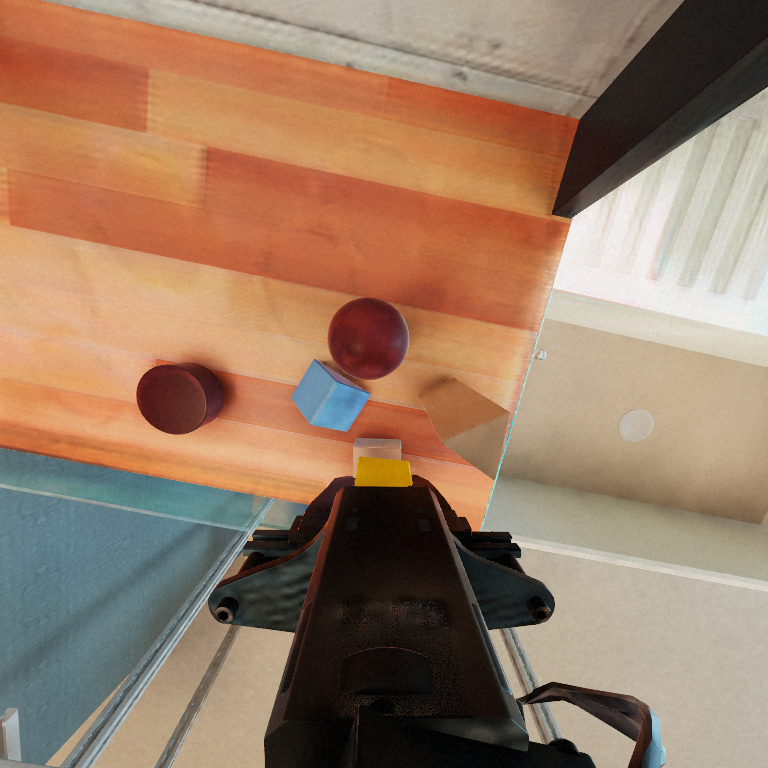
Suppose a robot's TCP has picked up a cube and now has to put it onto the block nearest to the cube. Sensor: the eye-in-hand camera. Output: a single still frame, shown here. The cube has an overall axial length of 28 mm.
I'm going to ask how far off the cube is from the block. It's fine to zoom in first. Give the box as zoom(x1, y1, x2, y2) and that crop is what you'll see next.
zoom(310, 420, 430, 540)
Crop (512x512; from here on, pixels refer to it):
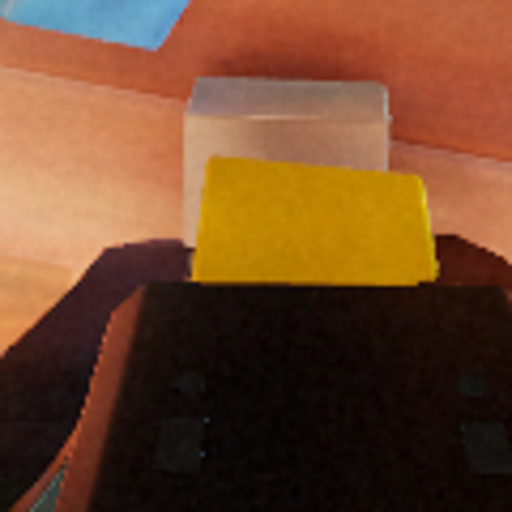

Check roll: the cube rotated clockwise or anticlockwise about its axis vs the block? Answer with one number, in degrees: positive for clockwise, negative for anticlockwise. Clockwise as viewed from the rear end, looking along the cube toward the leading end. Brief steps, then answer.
Across its leading end, its midline runs from (197, 238) to (406, 258)
Matched to the block, that would run from (196, 246) to (407, 250)
So it's rolled about 5° clockwise
So: +5

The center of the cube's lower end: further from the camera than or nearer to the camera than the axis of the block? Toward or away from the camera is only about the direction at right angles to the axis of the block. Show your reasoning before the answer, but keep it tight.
Leading end at (302, 248), block at (284, 213)
Gap along the axis ≈ 5.8 mm
Pushed straight on, it lands at (303, 226)
Its miss has a component of 11.0 px further from the camera
Scale that way ≈ 6.65 px/mm
Offset = 11.0 / 6.65 = 1.7 mm
So: further

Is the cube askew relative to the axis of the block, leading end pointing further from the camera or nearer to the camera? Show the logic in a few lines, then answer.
If it were straight, the cube would be seen about 30° from end-on
It's seen about 41° from end-on
Its rear end leans 41 - 30 = 11° further from the camera, so its leading end points nearer to the camera
So: nearer

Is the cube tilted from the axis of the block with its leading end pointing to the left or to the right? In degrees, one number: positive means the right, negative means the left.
-2

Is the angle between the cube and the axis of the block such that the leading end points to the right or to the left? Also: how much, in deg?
left, 2°

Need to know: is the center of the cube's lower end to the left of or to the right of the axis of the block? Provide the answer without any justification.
right

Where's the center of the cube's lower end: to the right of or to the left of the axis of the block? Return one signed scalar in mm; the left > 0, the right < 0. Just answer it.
-2.8

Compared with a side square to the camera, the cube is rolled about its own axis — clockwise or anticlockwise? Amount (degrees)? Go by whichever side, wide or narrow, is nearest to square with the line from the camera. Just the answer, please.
clockwise, 7°

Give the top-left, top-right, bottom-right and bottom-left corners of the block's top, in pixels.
(182, 113), (391, 121), (382, 311), (180, 303)

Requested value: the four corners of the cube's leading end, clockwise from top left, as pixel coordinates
(207, 150), (423, 171), (390, 338), (188, 320)

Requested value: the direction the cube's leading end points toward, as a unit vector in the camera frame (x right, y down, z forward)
[-0.01, -0.36, 0.93]

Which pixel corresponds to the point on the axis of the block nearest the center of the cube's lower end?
(282, 235)

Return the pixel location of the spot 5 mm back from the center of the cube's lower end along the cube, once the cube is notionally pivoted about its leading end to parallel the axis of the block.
(301, 268)
